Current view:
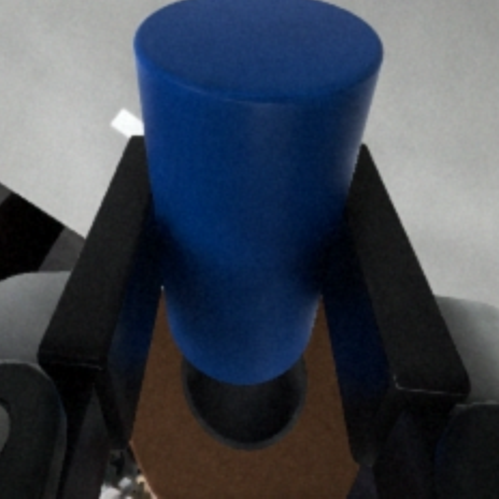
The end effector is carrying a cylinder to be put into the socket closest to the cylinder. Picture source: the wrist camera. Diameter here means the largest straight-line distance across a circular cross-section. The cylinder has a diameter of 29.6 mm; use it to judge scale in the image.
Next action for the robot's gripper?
Swing the cylinder's tail end 3 deg to the near side, pivoting on its leading end. Move the cylinder 3 mm right and 2 mm to the far side. Then slide it straight in.
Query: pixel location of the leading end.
(239, 300)
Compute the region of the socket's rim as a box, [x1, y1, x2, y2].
[185, 306, 302, 443]
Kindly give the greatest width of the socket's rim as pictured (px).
138 px
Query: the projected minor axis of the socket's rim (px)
115 px
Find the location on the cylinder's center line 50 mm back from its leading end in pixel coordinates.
(250, 99)
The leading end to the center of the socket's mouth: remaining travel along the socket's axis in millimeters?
38 mm
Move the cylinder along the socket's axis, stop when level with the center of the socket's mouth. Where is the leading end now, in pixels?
(231, 372)
